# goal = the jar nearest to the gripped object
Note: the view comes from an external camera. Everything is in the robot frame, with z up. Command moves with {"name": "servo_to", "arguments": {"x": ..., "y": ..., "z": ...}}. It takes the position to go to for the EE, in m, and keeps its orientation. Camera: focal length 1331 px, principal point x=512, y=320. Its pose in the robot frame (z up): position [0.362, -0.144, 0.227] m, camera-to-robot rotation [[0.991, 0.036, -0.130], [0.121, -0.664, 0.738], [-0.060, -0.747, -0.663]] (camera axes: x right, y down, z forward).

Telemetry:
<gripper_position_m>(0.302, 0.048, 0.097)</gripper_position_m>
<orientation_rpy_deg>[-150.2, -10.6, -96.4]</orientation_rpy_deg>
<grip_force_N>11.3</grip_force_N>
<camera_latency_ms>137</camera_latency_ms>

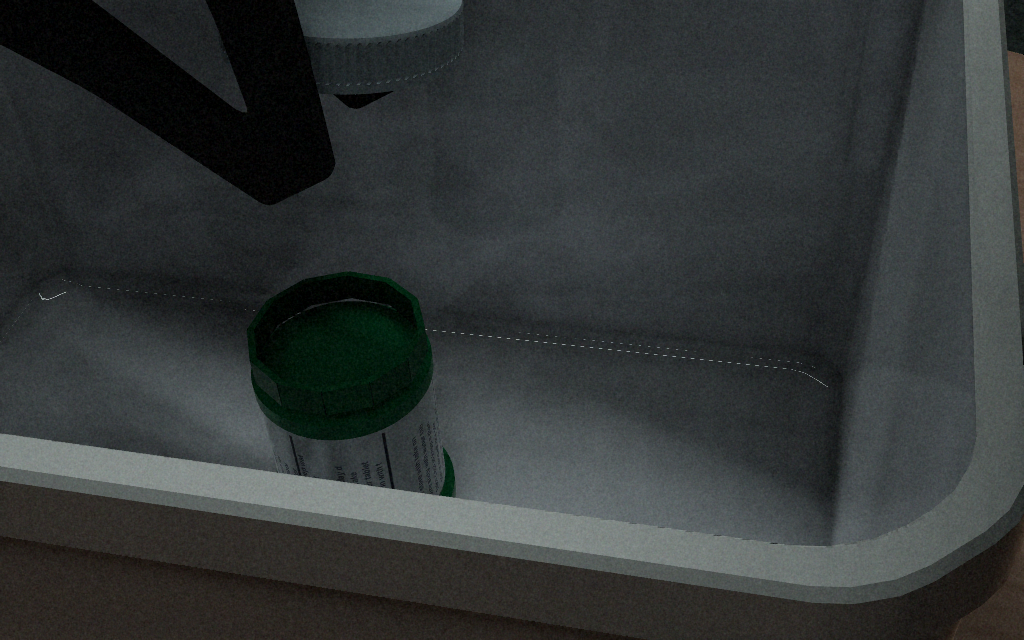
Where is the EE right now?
(0.302, 0.048, 0.097)
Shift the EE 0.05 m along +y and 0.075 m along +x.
{"name": "servo_to", "arguments": {"x": 0.377, "y": 0.098, "z": 0.097}}
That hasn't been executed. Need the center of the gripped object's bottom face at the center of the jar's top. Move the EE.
{"name": "servo_to", "arguments": {"x": 0.293, "y": 0.041, "z": 0.038}}
